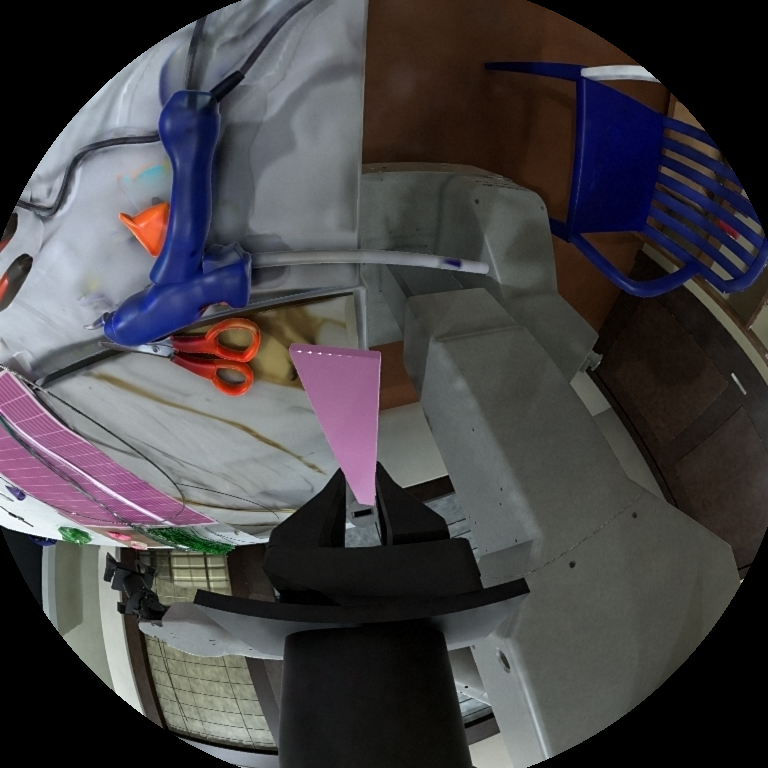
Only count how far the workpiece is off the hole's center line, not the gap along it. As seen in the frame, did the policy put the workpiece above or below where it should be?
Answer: Above
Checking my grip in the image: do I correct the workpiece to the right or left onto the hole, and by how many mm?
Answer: Left, 5 mm
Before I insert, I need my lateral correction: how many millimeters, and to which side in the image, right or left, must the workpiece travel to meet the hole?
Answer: 5 mm, left
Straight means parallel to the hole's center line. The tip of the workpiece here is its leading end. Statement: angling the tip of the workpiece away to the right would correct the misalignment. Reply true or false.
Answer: false
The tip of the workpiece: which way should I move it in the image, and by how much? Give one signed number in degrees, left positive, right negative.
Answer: 2°
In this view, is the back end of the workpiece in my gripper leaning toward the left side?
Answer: Yes
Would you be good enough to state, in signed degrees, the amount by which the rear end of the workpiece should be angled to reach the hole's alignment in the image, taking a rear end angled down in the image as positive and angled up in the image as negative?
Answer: +5°
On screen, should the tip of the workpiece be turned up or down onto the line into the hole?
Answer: up
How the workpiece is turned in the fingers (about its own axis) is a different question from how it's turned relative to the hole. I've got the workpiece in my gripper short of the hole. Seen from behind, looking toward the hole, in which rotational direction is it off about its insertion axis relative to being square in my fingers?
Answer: Clockwise
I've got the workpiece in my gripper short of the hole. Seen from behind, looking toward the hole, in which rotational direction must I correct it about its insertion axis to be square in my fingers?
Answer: Counter-clockwise
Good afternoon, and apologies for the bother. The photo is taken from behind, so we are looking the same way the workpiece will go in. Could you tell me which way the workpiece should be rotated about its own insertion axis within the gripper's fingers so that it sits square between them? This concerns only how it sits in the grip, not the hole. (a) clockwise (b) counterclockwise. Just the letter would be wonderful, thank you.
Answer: b
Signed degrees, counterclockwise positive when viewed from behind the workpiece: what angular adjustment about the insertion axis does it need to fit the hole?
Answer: +21
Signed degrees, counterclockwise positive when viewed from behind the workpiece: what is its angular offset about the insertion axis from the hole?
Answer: -21
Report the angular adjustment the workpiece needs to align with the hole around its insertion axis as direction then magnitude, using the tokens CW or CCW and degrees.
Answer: CCW 21
